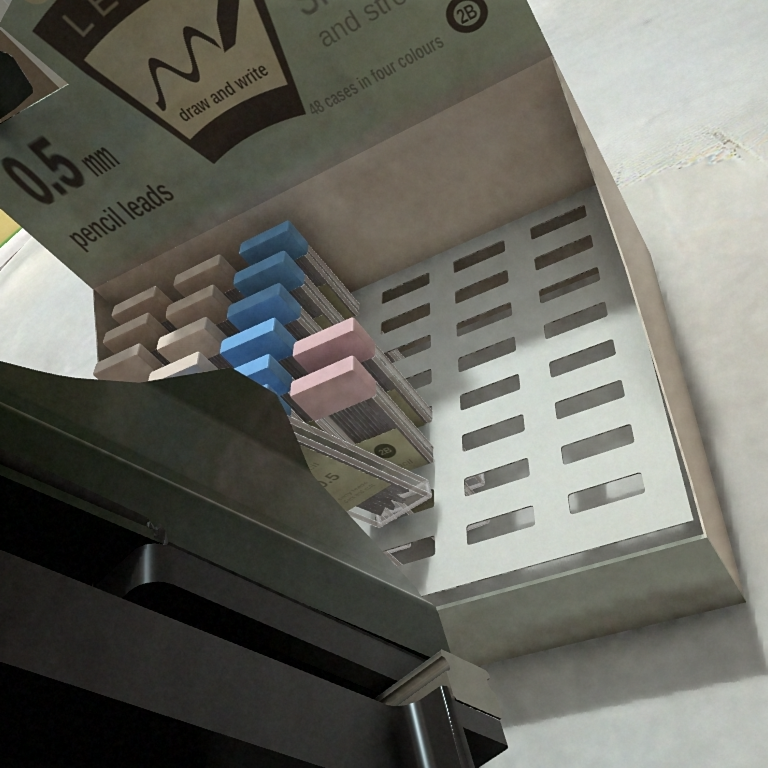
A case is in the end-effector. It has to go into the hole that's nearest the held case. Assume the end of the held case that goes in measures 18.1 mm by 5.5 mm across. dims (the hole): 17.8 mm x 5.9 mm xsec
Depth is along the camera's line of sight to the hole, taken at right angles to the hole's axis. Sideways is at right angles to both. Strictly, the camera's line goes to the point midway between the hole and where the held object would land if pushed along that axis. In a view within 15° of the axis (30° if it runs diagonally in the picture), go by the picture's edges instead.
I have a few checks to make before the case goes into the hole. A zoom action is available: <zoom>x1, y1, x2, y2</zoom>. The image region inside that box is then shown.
<zoom>260, 370, 480, 590</zoom>
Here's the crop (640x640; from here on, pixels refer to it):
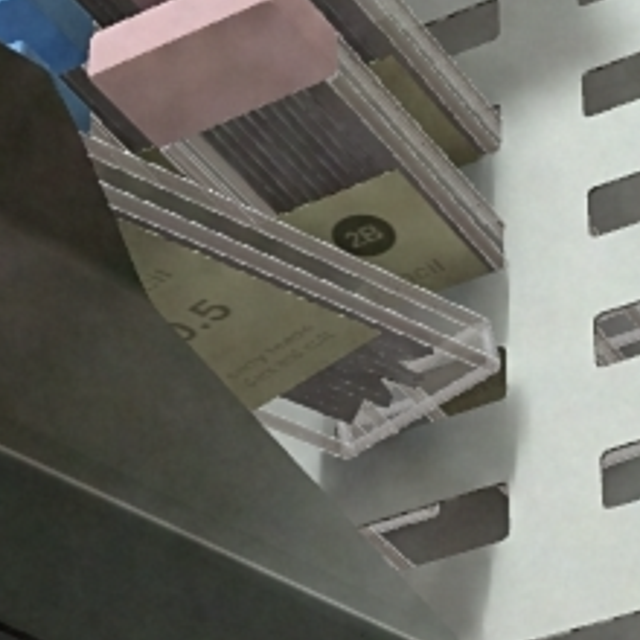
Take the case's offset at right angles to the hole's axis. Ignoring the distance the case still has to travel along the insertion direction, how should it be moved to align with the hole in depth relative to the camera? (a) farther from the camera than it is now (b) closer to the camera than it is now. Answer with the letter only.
a
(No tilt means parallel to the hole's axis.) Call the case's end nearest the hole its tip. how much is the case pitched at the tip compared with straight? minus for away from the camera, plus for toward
-5°
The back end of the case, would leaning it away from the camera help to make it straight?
Yes
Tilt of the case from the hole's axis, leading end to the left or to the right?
Right
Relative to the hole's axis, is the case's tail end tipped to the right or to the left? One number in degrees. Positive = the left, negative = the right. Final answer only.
+15
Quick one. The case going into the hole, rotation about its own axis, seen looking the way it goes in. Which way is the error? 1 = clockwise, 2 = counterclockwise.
2
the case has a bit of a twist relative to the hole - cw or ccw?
ccw
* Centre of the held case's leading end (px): (419, 390)
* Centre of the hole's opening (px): (419, 399)
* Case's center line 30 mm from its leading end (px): (183, 291)
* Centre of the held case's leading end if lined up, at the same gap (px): (401, 381)
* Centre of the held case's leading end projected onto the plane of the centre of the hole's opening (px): (437, 408)
